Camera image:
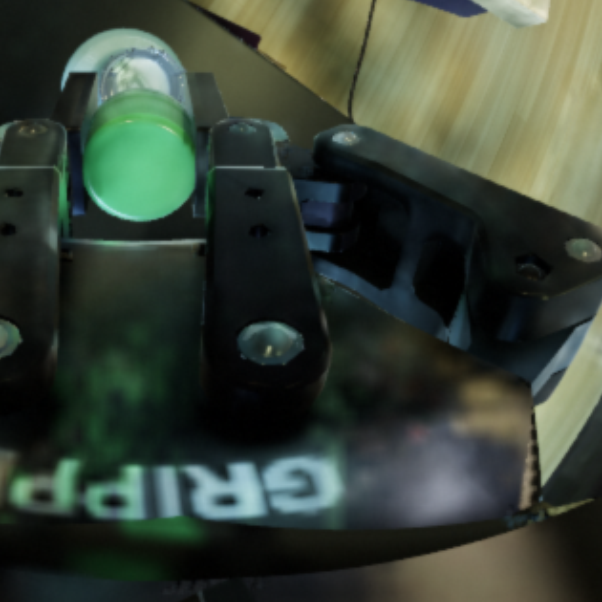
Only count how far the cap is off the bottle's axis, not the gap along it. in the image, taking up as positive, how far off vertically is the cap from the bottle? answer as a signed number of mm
-12.4 mm
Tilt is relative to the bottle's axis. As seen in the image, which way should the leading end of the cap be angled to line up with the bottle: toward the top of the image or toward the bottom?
bottom
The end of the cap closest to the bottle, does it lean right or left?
It leans right.
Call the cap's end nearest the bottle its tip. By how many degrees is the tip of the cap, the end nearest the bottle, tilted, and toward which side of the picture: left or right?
7° to the right
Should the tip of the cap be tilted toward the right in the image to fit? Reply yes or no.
no
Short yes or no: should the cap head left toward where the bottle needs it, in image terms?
No
